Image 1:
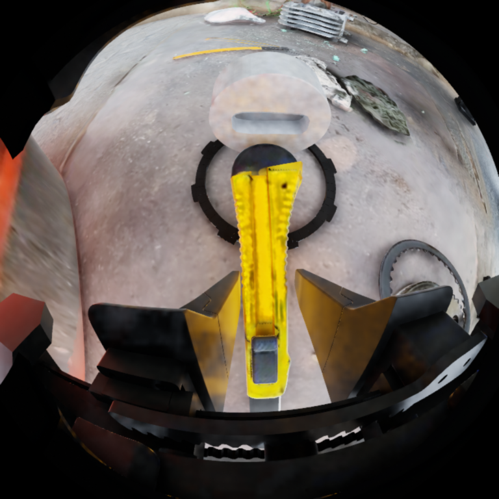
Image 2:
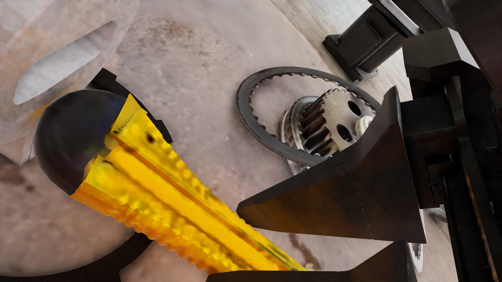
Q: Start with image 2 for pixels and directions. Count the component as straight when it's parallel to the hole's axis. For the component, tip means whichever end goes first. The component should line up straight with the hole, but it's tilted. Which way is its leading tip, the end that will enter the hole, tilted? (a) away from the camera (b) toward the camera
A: b
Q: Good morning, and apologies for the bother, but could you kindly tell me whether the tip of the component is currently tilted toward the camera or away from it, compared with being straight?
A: Toward
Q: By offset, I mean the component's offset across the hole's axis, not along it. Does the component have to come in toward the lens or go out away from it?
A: in
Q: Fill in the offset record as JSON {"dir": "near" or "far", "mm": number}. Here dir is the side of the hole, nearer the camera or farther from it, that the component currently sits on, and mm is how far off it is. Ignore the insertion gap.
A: {"dir": "far", "mm": 15}
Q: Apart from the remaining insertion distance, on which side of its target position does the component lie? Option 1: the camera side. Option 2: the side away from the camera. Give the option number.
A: 2
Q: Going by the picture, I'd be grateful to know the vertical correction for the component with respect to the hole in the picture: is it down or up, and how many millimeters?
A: Up, 15 mm
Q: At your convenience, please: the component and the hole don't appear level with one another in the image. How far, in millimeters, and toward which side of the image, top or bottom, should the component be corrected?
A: Toward the top, 15 mm
